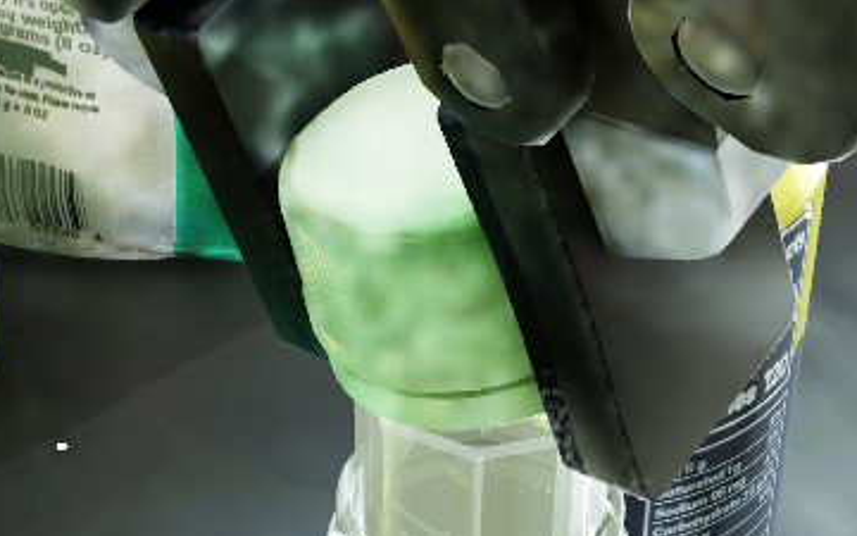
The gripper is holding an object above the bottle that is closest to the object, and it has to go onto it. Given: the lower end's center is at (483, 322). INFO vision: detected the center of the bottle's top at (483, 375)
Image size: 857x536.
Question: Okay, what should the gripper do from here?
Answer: Tilt the object's back end 12° right and 2° farther from the camera, pivoting on its lower end. Then guide it straight on.
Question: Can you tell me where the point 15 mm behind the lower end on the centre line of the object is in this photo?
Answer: (445, 168)
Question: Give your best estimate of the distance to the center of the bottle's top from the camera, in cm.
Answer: 16.3 cm
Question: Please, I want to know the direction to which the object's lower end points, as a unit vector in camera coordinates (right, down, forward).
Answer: [0.24, 0.81, 0.53]
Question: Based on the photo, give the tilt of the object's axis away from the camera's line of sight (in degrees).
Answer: 52°
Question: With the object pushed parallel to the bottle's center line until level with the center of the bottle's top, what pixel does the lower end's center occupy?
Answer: (481, 374)
